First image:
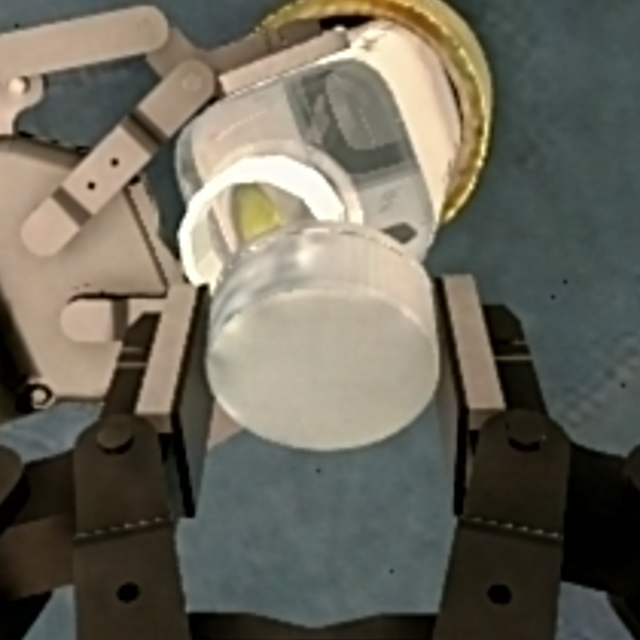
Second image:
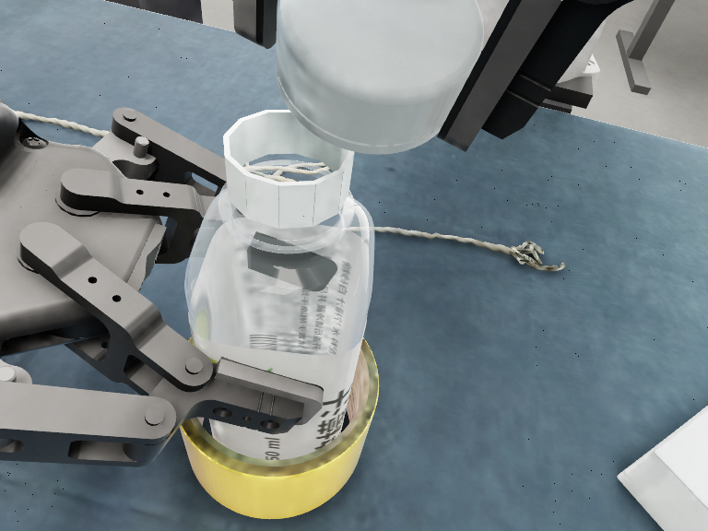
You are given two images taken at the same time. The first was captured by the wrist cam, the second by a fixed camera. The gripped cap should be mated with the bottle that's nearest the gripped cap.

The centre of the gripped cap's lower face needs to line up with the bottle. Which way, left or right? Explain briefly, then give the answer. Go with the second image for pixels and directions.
Leading end at (368, 75), bottle at (289, 144)
Gap along the axis ≈ 26.2 mm
Pushed straight on, it lands at (354, 170)
Its miss has a component of 67.3 px right
Scale that way ≈ 3.82 px/mm
Offset = 67.3 / 3.82 = 17.6 mm
So: Left
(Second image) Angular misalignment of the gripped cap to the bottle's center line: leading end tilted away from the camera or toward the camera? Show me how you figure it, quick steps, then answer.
If it were straight, the gripped cap would be seen about 63° from end-on
It's seen about 42° from end-on
Its tail end leans 63 - 42 = 21° toward the camera, so its leading end points away from the camera
So: Away
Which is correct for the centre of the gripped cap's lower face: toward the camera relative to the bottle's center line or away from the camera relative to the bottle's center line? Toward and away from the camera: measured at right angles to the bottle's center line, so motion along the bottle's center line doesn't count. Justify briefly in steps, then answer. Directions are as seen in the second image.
The second image: leading end at (368, 75), bottle at (289, 144)
The first image: leading end at (322, 306), bottle at (256, 250)
Let g be the gap along the axis, d the offset away from the second image's camera, and s the offset to the right in the second image
s ≈ 17.6 mm
In the second image it looks 15.8 mm out along the axis: 0.82 g + 0.57 d - 0.04 s = 15.8
In the first image it looks 15.9 mm across the axis (right is positive): -0.87 d + 0.49 s = 15.9
Solving: g = 25.9 mm, d = -8.4 mm
So: Toward
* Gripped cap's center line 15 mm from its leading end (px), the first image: (321, 363)
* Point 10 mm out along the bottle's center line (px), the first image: (244, 266)
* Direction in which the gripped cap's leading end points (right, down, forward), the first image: [0.06, -0.61, 0.79]
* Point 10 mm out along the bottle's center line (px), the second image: (290, 110)
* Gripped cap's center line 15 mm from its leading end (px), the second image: (381, 22)
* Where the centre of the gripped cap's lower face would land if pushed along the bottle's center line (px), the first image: (346, 259)
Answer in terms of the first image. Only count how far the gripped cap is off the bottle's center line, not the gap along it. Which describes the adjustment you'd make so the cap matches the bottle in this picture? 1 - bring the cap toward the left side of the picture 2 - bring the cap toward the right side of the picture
1
